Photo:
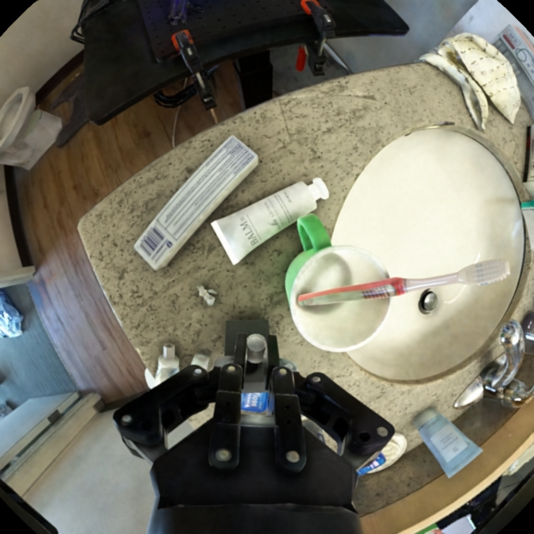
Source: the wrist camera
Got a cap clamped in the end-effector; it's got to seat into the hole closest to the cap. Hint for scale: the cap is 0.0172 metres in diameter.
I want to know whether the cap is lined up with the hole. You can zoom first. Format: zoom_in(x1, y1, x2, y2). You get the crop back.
zoom_in(220, 300, 320, 400)
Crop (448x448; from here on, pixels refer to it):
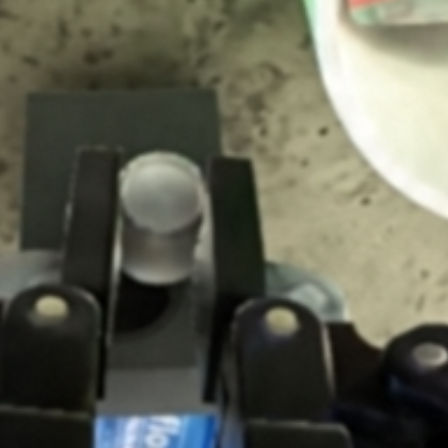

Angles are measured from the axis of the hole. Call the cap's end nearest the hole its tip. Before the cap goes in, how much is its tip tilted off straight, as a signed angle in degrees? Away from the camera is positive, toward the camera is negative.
+8.1°

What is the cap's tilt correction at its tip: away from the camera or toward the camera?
The tip needs 8.1° toward the camera.

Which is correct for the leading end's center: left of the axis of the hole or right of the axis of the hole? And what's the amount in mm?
Right, 7.4 mm

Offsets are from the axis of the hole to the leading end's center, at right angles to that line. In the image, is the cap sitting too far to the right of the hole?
Yes

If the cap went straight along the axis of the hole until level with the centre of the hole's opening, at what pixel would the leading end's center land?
[158, 290]

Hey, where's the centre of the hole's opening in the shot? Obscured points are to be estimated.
[117, 285]

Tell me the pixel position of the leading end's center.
[158, 238]

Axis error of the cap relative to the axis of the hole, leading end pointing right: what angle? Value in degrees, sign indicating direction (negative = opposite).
-2.6

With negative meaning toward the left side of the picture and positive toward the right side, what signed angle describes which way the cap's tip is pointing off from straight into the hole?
-2.6°

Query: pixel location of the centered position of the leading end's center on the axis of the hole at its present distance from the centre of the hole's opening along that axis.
[113, 232]

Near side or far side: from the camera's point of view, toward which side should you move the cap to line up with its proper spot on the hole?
Far side

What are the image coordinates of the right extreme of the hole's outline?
[173, 283]

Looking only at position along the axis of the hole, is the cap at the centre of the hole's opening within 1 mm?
No

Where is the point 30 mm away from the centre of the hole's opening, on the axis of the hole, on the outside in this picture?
[111, 195]

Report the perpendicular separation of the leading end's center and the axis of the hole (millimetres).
7.6 mm
